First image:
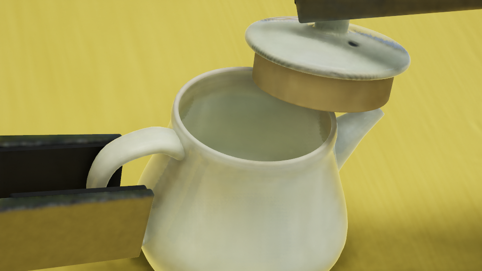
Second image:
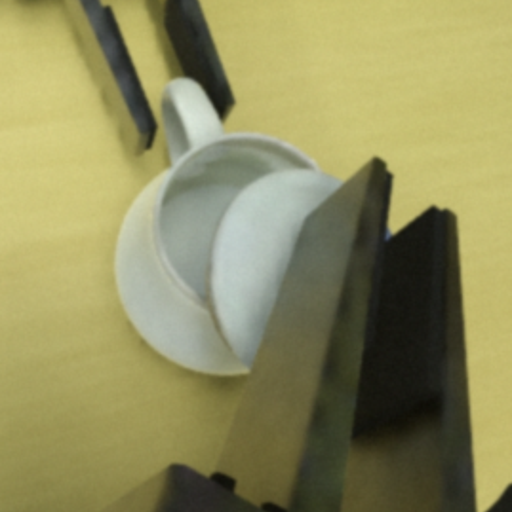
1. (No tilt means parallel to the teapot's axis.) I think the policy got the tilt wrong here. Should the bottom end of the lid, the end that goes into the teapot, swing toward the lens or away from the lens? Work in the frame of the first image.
away

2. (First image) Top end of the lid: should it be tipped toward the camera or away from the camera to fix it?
toward

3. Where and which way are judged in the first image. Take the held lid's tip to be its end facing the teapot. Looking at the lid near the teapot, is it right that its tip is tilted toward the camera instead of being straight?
Yes

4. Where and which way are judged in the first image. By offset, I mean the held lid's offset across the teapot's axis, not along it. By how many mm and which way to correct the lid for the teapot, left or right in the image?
22.4 mm left

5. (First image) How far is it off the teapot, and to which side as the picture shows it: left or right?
22.4 mm to the right

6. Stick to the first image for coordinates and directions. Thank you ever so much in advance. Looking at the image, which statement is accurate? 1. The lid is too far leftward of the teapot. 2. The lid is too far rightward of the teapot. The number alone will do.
2

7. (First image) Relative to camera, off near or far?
Far

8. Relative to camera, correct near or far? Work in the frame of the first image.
Near

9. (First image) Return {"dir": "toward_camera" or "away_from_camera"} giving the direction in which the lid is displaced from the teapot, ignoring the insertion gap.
{"dir": "away_from_camera"}
